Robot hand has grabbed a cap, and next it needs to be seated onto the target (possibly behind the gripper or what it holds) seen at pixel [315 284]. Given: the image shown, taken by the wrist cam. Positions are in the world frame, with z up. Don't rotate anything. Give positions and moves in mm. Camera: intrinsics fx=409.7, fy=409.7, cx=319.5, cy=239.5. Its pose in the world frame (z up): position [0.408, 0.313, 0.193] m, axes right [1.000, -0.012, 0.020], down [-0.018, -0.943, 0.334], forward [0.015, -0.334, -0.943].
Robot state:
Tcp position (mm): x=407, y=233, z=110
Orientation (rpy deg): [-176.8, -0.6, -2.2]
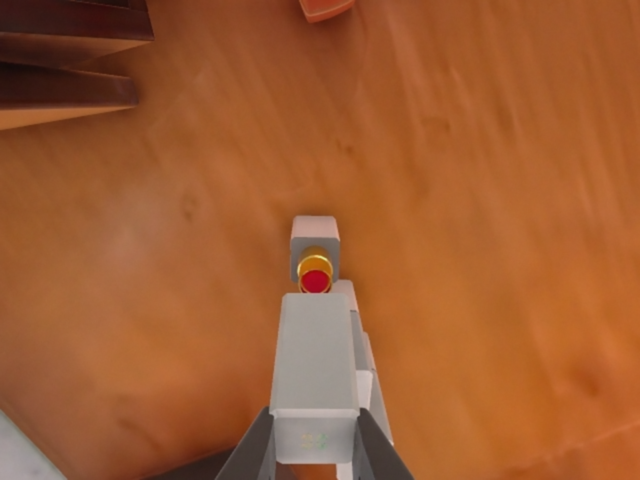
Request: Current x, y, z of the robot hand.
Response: x=407, y=233, z=110
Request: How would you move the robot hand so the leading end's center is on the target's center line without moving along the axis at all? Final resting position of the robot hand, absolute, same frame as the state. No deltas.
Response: x=407, y=235, z=110
